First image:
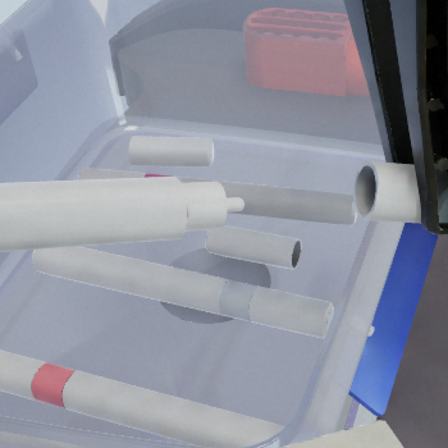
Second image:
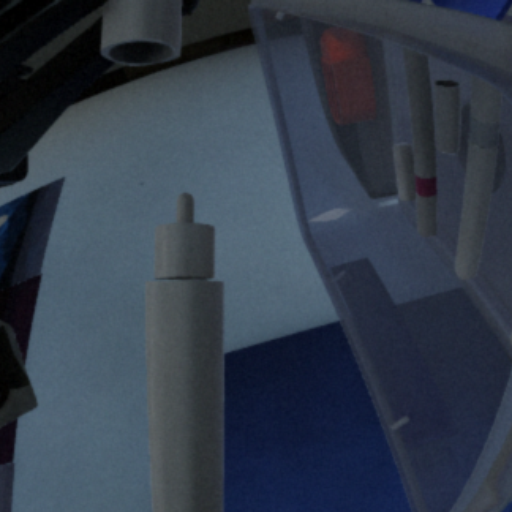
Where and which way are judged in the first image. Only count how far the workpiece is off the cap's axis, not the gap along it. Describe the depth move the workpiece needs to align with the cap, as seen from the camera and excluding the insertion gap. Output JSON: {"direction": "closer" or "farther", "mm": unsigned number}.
{"direction": "closer", "mm": 7}
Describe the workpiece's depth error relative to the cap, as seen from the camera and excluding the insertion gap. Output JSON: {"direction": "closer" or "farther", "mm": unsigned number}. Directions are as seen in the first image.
{"direction": "farther", "mm": 7}
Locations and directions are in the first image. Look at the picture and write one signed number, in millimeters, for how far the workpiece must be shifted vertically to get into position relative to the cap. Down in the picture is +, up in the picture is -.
-5 mm
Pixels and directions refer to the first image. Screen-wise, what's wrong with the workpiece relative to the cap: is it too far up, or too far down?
It's too far down on the screen.
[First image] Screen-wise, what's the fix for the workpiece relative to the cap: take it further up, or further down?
Take it further up on the screen.
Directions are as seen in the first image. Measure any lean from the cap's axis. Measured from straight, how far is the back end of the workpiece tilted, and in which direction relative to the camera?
7.8°, toward the camera
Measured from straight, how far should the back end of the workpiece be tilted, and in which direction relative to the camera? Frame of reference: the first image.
7.8°, away from the camera
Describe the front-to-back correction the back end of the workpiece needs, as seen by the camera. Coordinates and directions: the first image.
Leaning away from the camera
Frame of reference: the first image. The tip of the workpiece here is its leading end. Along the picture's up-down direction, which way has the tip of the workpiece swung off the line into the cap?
Upward
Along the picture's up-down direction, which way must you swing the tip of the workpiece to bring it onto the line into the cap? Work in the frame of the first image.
Downward
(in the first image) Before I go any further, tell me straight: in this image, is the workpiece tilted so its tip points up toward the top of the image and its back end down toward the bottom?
Yes
